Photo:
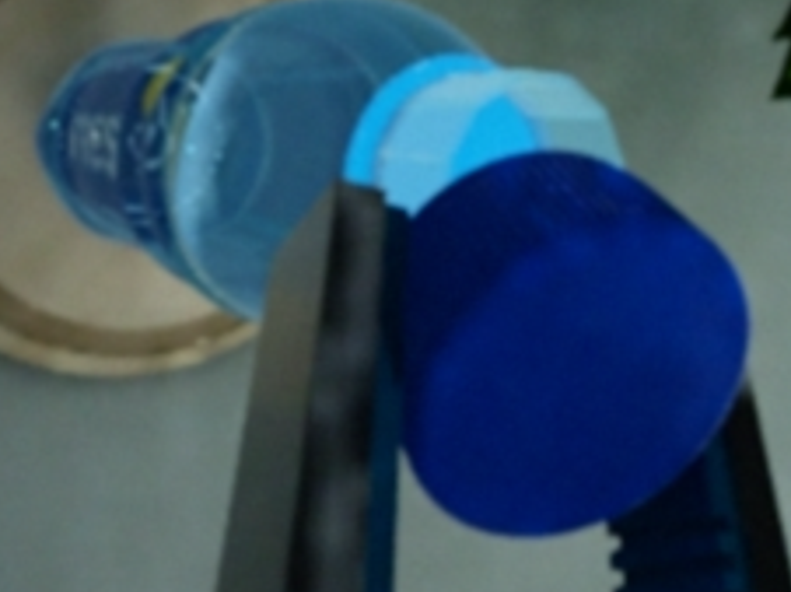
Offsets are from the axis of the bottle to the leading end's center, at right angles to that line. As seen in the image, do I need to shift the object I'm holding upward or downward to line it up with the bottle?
upward
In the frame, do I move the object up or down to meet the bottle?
up
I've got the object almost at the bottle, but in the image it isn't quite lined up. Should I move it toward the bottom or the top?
top
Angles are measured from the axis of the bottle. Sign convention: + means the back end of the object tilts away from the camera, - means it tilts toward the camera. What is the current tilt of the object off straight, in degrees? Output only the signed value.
-11
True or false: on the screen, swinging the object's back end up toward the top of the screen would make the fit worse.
False
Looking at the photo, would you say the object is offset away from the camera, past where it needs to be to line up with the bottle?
No
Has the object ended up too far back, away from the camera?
No
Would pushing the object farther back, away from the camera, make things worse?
No
